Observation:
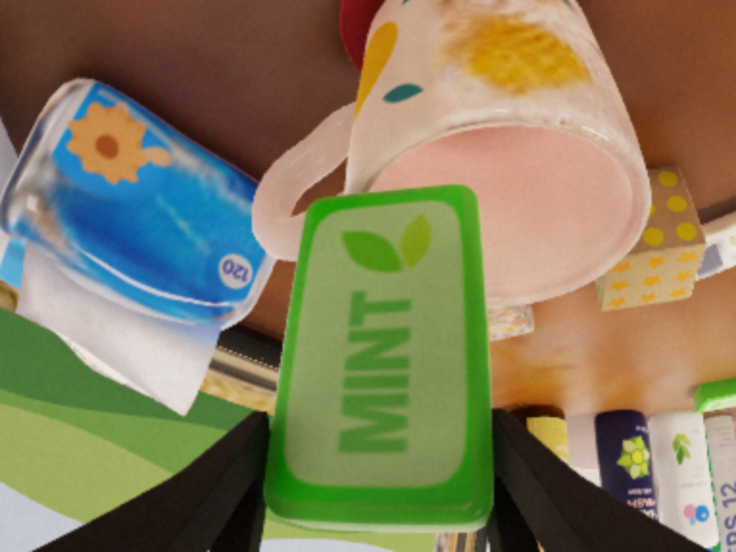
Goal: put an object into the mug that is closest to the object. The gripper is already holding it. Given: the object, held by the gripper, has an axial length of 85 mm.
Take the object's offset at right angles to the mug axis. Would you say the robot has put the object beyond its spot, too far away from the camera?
No

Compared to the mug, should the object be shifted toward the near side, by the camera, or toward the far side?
Toward the far side, 12 mm.

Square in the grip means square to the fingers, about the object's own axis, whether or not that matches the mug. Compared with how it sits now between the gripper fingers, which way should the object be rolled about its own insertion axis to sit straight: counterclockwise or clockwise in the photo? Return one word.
clockwise

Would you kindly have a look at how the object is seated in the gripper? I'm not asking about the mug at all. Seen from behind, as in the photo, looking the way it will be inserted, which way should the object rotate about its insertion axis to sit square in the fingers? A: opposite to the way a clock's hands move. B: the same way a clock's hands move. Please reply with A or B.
B

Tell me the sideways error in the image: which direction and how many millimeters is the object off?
Left, 30 mm
